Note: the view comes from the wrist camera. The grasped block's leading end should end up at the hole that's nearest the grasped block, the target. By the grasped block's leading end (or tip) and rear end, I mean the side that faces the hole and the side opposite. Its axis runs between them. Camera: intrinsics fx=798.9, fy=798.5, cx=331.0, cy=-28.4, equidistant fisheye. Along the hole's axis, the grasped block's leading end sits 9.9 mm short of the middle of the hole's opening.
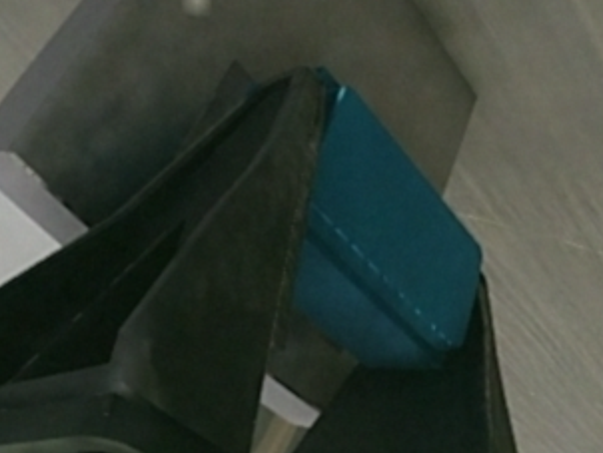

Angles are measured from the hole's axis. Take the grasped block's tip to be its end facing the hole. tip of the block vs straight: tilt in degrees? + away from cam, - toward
-2°
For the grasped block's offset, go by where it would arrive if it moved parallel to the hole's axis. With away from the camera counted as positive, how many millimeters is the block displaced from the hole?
-3.3 mm
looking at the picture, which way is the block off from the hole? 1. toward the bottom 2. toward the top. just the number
1
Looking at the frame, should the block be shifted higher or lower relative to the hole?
Higher
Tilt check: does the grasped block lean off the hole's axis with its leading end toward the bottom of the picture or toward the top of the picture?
Down
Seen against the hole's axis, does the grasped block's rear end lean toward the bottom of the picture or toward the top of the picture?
Up
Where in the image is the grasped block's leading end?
(313,237)
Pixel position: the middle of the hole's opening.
(289,217)
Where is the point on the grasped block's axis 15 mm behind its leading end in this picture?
(371,231)
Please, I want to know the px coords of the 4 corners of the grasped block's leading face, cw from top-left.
(250,83), (406,256), (370,371), (186,207)
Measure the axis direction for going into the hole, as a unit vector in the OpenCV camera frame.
[-0.76, 0.20, 0.62]
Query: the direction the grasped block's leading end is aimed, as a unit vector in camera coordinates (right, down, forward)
[-0.78, 0.28, 0.56]
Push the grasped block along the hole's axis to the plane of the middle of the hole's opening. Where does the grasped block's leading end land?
(279,236)
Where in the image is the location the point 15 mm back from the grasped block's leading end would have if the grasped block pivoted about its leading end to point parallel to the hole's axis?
(369,238)
